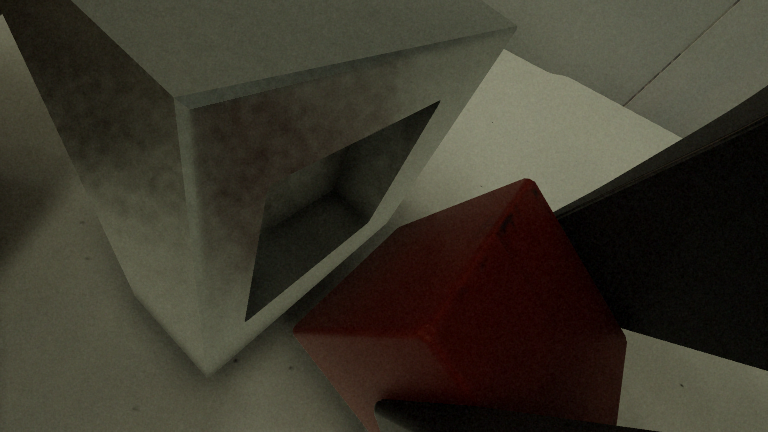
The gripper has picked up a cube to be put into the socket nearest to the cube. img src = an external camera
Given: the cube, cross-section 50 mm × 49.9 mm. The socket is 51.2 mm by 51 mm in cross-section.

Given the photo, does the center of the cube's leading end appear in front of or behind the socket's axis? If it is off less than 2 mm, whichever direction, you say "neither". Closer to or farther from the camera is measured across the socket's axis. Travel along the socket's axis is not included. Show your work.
Leading end at [405, 255], socket at [342, 212]
Gap along the axis ≈ 18.0 mm
Pushed straight in, it lands at [351, 206]
Its miss has a component of 3.0 px away from the viewer
Scale that way ≈ 1.03 px/mm
Offset = 3.0 / 1.03 = 2.9 mm
So: Behind
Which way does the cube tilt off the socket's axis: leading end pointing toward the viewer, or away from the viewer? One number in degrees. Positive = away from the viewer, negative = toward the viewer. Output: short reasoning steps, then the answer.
If it were straight, the cube would be seen about 89° from end-on
It's seen about 106° from end-on
Its rear end leans 106 - 89 = 17° away from the viewer, so its leading end points toward the viewer
So: -17
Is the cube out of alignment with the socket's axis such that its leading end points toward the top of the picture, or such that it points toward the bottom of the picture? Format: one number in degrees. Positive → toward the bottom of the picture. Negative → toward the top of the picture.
-13
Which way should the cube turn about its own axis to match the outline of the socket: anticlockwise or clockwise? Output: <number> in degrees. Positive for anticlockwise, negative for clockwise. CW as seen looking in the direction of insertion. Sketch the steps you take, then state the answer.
Across its leading end, its midline runs from [334, 331] to [451, 205]
Matched to the socket, that would run from [338, 331] to [447, 207]
So it's rolled about 4° anticlockwise
So: -4
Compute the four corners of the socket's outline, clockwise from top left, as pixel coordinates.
[268, 185], [442, 99], [368, 222], [244, 323]
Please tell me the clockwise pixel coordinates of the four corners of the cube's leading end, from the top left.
[288, 330], [398, 226], [532, 173], [423, 333]
